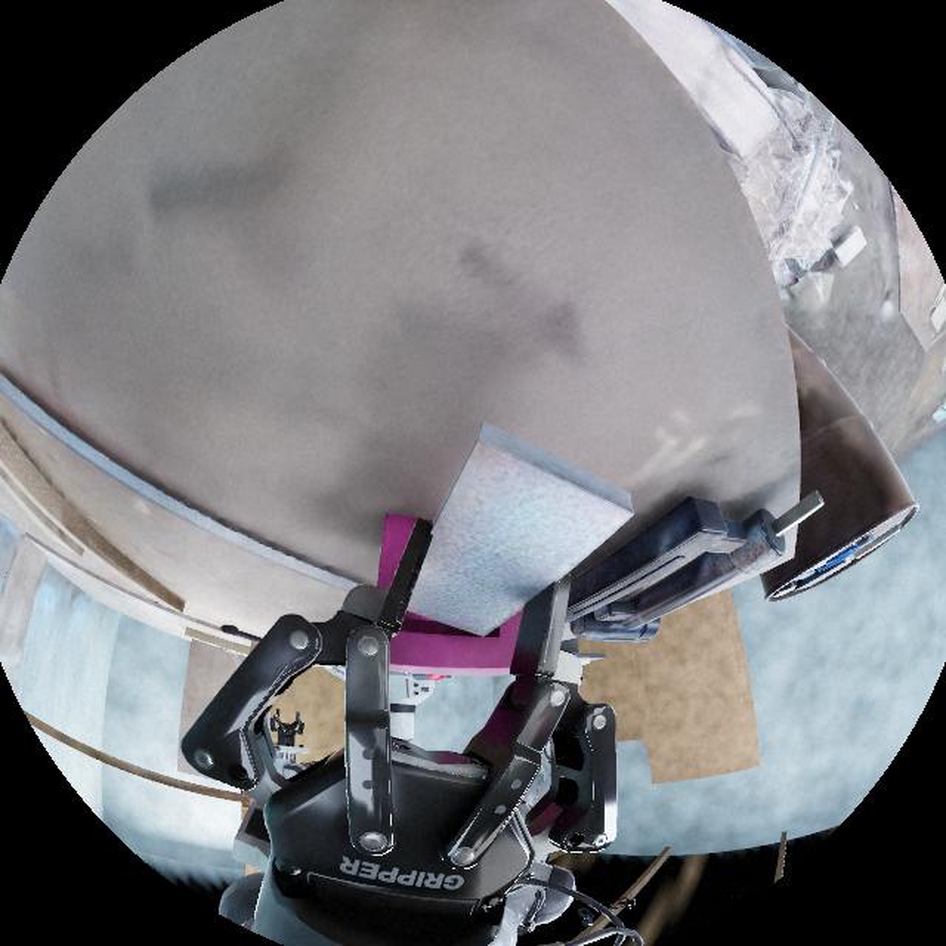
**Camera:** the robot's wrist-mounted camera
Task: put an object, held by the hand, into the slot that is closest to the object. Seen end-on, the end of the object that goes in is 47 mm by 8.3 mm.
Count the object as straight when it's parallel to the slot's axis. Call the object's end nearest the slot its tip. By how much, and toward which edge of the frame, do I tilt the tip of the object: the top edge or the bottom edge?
6° toward the top edge
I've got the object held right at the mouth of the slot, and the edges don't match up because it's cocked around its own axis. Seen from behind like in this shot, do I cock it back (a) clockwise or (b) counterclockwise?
b
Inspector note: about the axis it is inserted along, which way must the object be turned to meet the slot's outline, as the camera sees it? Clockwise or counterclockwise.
counterclockwise
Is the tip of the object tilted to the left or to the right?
The tip is tilted to the left.
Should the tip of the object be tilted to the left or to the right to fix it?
The tip should be tilted to the right.
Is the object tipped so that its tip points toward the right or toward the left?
Its tip points toward the left.
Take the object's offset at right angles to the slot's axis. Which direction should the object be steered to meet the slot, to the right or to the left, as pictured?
It should be steered to the right.
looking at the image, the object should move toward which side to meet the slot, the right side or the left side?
the right side
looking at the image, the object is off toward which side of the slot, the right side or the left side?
the left side
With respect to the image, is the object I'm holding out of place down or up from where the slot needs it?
up
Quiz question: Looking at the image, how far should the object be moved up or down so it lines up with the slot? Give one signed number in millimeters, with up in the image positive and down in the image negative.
-2 mm
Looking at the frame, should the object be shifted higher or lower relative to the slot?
Lower
